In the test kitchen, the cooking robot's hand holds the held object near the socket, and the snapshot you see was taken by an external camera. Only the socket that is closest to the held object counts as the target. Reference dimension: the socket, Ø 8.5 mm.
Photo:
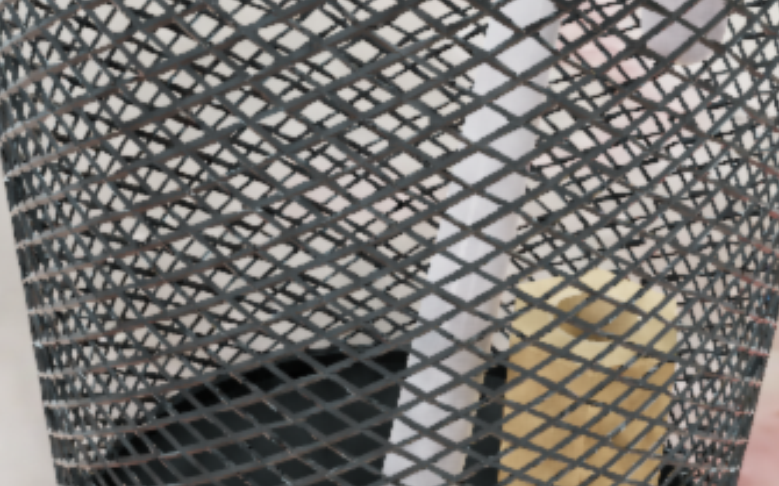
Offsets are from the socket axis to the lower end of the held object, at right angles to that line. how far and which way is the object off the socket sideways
4.9 mm right
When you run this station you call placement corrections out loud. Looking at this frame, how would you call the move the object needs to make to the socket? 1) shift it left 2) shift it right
1
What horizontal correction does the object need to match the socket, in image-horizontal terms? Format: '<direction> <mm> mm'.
left 4.9 mm
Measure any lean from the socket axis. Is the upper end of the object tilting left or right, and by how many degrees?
Left, 6 degrees
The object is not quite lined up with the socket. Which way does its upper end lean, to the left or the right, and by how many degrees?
To the left, 6°
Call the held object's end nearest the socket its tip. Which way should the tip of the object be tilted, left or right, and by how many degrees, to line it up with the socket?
Left, 6 degrees
